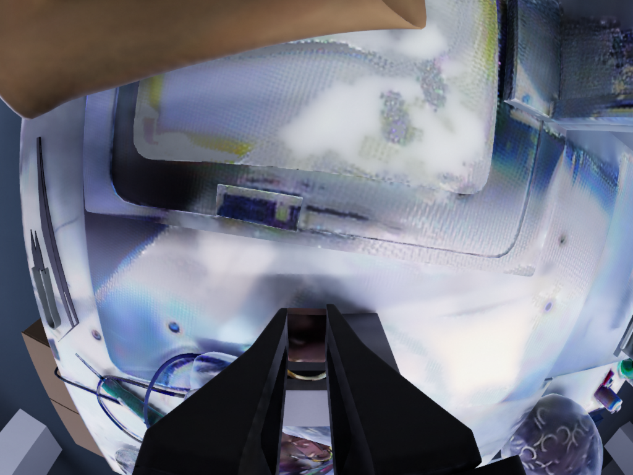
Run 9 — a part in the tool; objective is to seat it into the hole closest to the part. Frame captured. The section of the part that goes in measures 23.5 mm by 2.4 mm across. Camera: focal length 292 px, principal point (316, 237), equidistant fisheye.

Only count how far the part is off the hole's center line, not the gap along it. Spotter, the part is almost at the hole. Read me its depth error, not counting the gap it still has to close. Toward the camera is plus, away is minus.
+4.4 mm

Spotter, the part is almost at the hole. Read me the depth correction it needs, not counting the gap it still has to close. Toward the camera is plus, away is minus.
-4.4 mm

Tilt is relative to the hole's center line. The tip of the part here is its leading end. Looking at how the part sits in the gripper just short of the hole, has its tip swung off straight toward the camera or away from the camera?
Its tip has swung 12° away from the camera.

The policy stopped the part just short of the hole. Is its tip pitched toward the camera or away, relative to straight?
Its tip is pitched away from the camera.
